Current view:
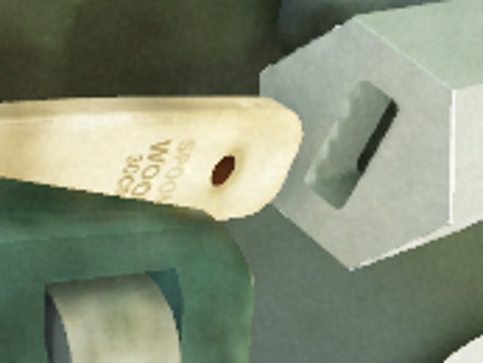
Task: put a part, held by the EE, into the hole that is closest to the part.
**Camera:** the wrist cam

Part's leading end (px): (280, 154)
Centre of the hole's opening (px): (350, 145)
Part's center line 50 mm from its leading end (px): (96, 167)
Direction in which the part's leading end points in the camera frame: [0.69, -0.02, 0.72]
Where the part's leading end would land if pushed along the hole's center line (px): (287, 153)
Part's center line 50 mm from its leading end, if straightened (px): (100, 201)
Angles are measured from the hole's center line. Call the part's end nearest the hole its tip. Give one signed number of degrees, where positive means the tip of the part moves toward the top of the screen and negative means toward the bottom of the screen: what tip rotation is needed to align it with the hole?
6.0
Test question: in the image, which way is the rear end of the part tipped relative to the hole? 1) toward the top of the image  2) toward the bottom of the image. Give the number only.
1
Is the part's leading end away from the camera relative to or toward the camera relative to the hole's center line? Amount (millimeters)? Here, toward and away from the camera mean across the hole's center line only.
Away, 13.4 mm
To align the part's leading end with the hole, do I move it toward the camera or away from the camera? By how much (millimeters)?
Toward, 13.4 mm
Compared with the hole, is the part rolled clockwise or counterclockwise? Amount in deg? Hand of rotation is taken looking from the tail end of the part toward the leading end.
Counterclockwise, 7.5 degrees
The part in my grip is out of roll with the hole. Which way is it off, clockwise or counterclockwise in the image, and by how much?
Counterclockwise, by 7.5°.
